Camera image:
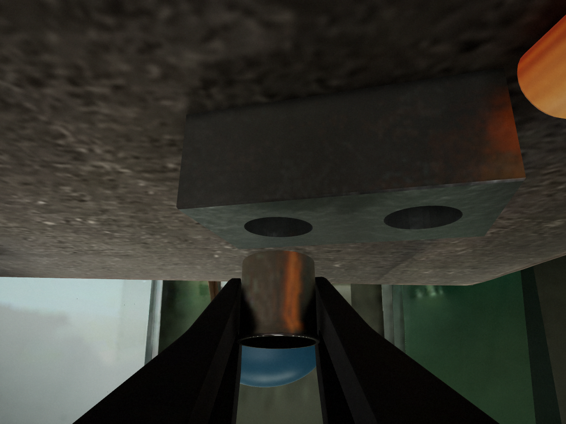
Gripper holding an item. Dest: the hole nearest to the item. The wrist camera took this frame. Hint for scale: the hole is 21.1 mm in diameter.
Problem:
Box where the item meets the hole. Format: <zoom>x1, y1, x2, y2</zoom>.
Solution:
<zoom>170, 90, 450, 370</zoom>
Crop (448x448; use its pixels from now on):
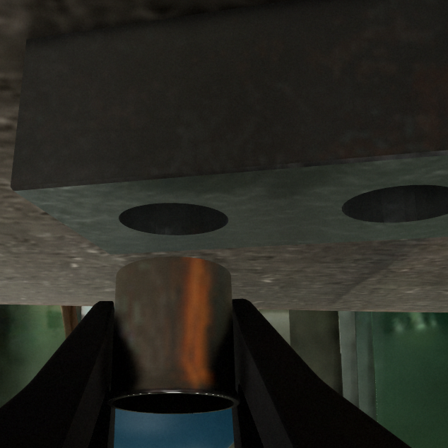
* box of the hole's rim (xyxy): [119, 202, 228, 235]
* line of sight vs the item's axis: 70 degrees
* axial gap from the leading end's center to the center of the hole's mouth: 13.8 mm
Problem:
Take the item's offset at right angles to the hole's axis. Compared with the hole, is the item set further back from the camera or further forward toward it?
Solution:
Further forward
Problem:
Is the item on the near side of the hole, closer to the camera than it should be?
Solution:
Yes
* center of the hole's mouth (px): (173, 220)
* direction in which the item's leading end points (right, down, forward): [0.00, -0.89, 0.45]
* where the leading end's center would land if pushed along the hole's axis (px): (175, 198)
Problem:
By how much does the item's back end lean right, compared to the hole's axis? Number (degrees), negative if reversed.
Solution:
1
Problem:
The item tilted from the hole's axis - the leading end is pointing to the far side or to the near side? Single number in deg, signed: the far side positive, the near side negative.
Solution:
8
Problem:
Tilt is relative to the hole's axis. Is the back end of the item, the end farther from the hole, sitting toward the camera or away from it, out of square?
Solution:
Toward the camera
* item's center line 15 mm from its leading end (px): (173, 368)
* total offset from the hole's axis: 12.9 mm
